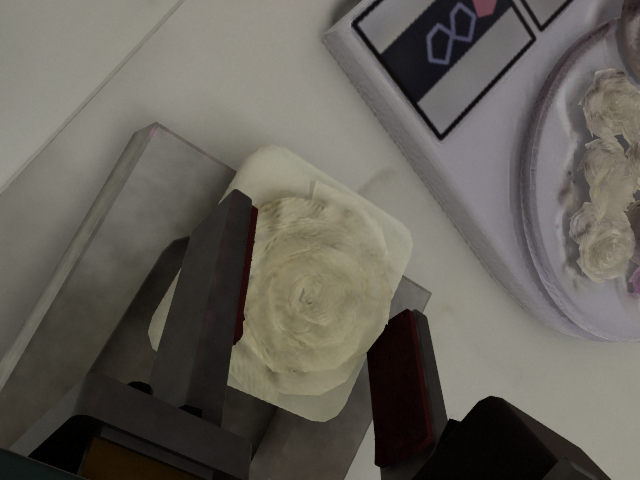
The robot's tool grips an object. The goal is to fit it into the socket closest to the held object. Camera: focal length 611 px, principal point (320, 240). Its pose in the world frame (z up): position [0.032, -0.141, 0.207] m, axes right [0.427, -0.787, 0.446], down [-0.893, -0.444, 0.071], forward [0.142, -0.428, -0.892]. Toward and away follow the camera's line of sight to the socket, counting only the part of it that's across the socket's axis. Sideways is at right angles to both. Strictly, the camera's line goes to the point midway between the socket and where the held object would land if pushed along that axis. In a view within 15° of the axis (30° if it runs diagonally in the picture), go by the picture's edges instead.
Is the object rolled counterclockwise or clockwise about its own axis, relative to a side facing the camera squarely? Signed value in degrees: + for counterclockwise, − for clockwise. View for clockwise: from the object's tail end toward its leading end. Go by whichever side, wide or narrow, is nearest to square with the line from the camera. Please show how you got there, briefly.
Across its leading end, its midline runs from (240, 390) to (339, 183)
Square to the camera, that would run from (267, 397) to (316, 172)
So it's rolled about 15° clockwise
=> -15
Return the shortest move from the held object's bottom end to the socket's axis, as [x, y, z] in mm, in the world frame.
[-32.5, 2.8, 0.0]
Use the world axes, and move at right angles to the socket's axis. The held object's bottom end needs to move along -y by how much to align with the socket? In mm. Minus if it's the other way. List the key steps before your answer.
Move down in the image ≈ 32.6 mm, along [-1.00, 0.09, 0.00]
Move farther from the camera ≈ 0.0 mm, along [-0.09, -1.00, 0.00]
y: 32.6 × 0.09 + 0.0 × -1.0 = 2.9 mm
=> -2.9
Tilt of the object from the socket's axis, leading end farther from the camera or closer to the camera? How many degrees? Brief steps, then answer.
If it were straight, the object would be seen about 25° from end-on
It's seen about 27° from end-on
Its tail end leans 27 - 25 = 2° farther from the camera, so its leading end points closer to the camera
=> closer, 2°
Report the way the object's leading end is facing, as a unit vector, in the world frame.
[-0.05, 0.02, -1.00]
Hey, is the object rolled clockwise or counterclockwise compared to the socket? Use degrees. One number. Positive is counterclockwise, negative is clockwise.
0
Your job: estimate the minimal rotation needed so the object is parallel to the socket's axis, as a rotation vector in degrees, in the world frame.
[-1, -3, 0]
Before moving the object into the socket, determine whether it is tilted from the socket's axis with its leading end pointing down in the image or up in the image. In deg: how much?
down, 3°
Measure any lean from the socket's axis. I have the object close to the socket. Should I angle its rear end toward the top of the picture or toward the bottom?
Bottom
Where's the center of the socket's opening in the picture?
(213, 371)
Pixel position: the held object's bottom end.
(291, 283)
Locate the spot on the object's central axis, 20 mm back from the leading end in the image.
(327, 290)
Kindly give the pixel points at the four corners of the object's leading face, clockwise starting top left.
(251, 124), (415, 234), (328, 428), (135, 344)
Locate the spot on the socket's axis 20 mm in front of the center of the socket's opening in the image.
(235, 391)
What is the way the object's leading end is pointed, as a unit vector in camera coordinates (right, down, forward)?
[-0.48, -0.03, 0.88]
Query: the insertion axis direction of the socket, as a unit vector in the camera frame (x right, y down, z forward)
[-0.45, -0.07, 0.89]
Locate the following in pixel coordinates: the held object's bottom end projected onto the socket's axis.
(231, 387)
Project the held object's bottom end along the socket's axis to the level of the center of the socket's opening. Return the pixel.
(270, 275)
